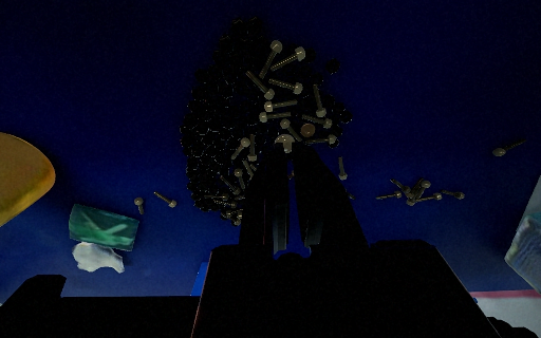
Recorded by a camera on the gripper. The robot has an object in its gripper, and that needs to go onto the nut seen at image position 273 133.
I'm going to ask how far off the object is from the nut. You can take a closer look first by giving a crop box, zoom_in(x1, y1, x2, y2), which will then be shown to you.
zoom_in(240, 80, 350, 190)
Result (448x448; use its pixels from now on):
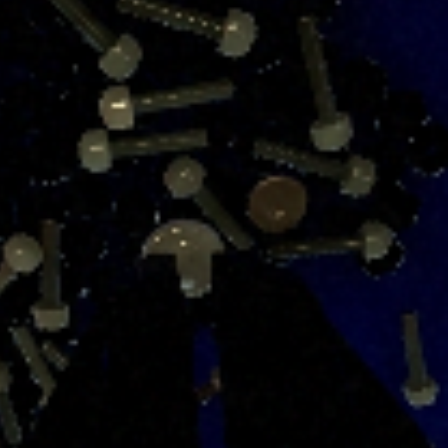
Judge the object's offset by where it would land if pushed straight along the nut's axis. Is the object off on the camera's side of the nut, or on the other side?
the camera's side
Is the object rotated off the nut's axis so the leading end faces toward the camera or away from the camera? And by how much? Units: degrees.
Unclear from this view: somewhere between 15° toward and 17° away. I'd look again from closer, or from another side.
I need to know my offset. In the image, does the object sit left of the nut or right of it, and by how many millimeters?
Right of it, 6 mm
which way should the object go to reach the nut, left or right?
left
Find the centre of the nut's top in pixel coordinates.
(135, 216)
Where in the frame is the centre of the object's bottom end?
(182, 256)
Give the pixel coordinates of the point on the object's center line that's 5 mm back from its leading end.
(185, 274)
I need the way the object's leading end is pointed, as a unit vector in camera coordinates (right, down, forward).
[-0.02, -0.59, 0.81]
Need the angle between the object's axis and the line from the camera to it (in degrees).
29
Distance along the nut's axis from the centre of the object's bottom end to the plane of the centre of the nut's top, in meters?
0.026 m
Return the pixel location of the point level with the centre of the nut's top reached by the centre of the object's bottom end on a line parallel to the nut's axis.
(169, 187)
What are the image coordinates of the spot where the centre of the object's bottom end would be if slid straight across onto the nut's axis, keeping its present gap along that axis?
(141, 289)
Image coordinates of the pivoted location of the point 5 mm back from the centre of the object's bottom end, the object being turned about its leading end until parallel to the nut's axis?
(185, 273)
